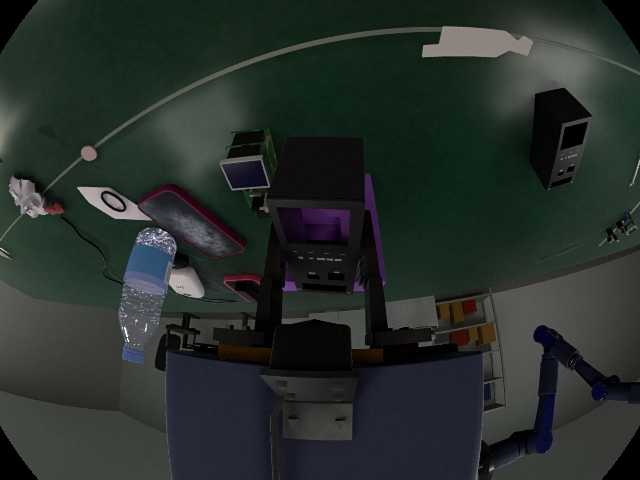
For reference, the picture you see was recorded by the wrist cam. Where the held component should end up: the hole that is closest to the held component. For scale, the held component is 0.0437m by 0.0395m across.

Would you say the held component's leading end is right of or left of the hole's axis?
right

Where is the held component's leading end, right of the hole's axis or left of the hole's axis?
right

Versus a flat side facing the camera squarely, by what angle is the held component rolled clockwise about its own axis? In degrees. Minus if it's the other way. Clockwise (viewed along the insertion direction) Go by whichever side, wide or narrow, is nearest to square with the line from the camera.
9.1

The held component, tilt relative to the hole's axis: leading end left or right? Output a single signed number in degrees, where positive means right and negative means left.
5.9

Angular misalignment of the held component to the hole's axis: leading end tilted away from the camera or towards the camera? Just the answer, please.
towards

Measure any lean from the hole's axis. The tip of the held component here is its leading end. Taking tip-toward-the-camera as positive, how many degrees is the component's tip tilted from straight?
3.1 degrees

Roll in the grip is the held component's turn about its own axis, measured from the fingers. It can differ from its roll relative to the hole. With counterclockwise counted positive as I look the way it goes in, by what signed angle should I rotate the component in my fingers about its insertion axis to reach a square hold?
5.2°

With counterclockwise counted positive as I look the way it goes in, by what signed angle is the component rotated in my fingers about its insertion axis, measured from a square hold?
-5.2°

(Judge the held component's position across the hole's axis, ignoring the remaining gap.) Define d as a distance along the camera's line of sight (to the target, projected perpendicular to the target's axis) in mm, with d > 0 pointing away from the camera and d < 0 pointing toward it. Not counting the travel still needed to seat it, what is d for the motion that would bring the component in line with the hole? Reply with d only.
25.1

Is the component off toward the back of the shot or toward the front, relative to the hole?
Toward the front

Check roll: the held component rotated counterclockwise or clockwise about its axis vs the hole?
clockwise

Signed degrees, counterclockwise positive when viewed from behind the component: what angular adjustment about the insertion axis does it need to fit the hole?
+6.4
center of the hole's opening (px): (316, 238)
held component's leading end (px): (327, 266)
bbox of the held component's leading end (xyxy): [297, 240, 355, 295]
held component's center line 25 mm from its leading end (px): (326, 248)
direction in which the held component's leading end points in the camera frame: [0.06, 0.55, 0.83]
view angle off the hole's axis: 29.9°
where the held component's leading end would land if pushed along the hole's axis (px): (327, 268)
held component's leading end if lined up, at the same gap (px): (316, 235)
